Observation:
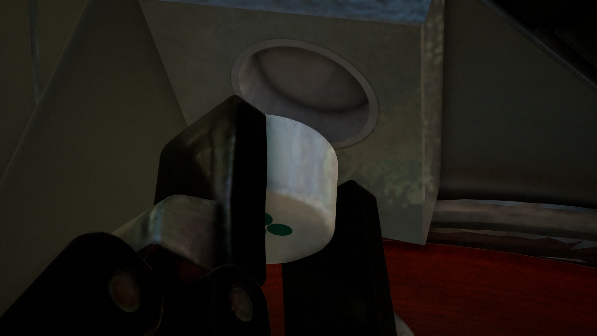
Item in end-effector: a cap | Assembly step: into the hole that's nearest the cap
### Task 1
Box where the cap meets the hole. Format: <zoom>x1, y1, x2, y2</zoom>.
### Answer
<zoom>170, 0, 460, 290</zoom>
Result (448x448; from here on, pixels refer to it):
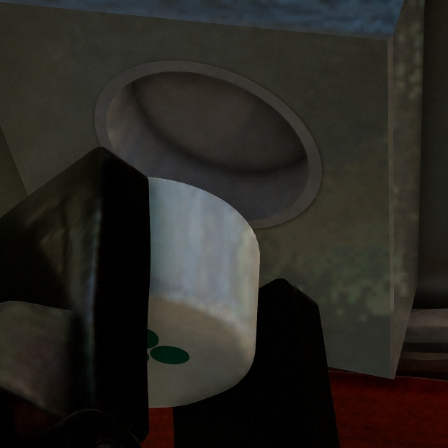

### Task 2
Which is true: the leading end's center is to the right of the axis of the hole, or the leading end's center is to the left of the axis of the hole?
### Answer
Left

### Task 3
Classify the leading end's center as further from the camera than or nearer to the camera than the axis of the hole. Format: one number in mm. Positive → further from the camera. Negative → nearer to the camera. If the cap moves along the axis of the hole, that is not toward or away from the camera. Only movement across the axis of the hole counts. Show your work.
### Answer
Leading end at (148, 244), hole at (205, 151)
Gap along the axis ≈ 20.4 mm
Pushed straight in, it lands at (195, 135)
Its miss has a component of 9.8 px nearer to the camera
Scale that way ≈ 4.4 px/mm
Offset = 9.8 / 4.4 = 2.2 mm
Answer: -2.2

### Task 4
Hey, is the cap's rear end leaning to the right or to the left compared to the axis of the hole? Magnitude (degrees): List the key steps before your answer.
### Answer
Leading end at (148, 244)
10 mm back along its center line: (141, 306)
If it were straight, that would be at (122, 303)
The difference has a component of 18.4 px to the right
At about 7.76 px/mm, that's 18.4 / 7.76 = 2.4 mm
Its rear end leans asin(2.4 / 10) = 14° that way, so its leading end points to the left
Answer: Right, 14°

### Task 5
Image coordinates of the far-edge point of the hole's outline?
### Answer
(180, 208)

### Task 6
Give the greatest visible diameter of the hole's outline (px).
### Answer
212 px

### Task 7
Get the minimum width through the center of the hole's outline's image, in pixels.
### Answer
135 px

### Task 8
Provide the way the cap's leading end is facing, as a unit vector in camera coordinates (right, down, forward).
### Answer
[0.06, -0.81, 0.58]

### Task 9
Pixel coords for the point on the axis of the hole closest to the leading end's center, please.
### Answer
(160, 259)
